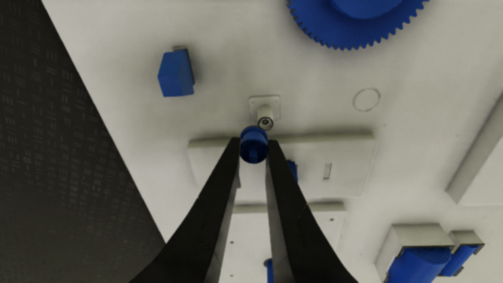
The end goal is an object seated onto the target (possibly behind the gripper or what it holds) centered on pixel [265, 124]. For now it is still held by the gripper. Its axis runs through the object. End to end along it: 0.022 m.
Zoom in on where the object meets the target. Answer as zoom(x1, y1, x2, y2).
zoom(210, 100, 310, 200)
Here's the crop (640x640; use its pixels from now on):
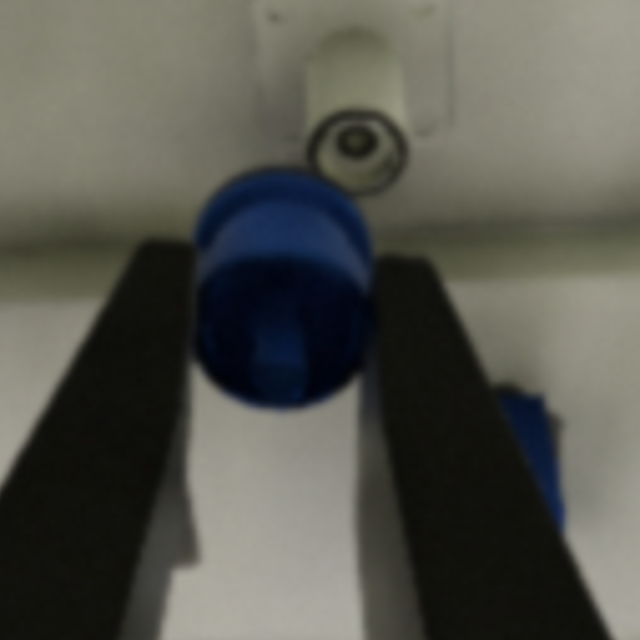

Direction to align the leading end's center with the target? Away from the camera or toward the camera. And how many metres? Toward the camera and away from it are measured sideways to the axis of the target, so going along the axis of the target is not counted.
toward, 0.0045 m

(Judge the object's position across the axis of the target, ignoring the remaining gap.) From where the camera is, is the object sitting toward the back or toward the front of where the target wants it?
back

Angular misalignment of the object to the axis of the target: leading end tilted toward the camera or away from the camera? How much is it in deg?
away, 10°
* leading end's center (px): (281, 246)
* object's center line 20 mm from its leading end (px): (280, 366)
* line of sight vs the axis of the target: 32°
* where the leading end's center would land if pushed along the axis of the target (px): (283, 201)
